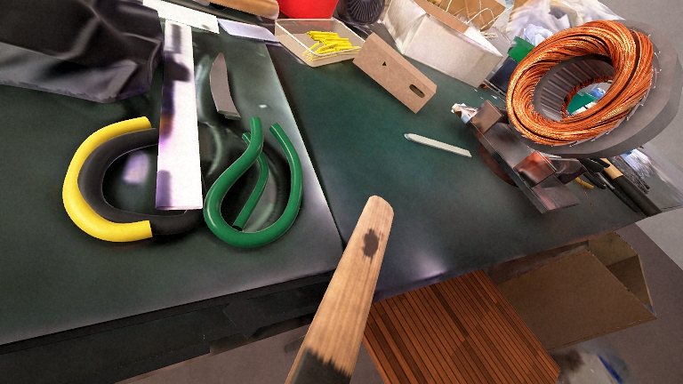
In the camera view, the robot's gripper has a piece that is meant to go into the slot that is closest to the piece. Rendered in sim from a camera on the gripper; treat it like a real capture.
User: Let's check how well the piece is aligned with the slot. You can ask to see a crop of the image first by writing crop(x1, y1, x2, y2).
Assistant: crop(200, 40, 490, 330)
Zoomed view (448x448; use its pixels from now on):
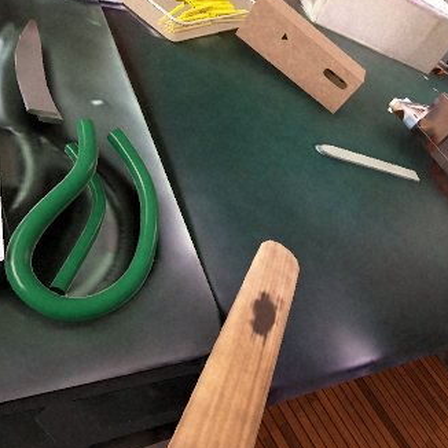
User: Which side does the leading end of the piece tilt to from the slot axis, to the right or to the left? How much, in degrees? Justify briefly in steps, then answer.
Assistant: Leading end at (283,247)
50 mm back along its center line: (252,334)
If it were straight, that would be at (258,331)
The difference has a component of 5.3 px to the left
At about 2.61 px/mm, that's 5.3 / 2.61 = 2.0 mm
Its tail end leans asin(2.0 / 50) = 2° that way, so its leading end points to the right
So: 2 degrees right
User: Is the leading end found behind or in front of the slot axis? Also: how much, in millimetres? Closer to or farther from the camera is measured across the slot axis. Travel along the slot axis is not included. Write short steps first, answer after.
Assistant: Leading end at (283,247), slot at (335,79)
Gap along the axis ≈ 239.0 mm
Pushed straight in, it lands at (334,76)
Its miss has a component of 1.9 px toward the viewer
Scale that way ≈ 1.15 px/mm
Offset = 1.9 / 1.15 = 1.7 mm
So: 1.7 mm in front
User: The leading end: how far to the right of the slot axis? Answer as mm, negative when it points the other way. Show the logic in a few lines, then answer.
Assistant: Leading end at (283,247), slot at (335,79)
Gap along the axis ≈ 239.0 mm
Pushed straight in, it lands at (334,76)
Its miss has a component of 1.6 px to the left
Scale that way ≈ 1.13 px/mm
Offset = 1.6 / 1.13 = 1.4 mm
So: -1.4
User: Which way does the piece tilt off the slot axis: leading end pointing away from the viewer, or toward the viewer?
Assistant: Toward
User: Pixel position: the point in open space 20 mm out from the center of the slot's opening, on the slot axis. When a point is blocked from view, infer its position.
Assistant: (332,87)
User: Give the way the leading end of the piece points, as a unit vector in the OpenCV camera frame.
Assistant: [0.35, -0.66, 0.67]
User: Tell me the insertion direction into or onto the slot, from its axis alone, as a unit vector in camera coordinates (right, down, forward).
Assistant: [0.31, -0.62, 0.72]
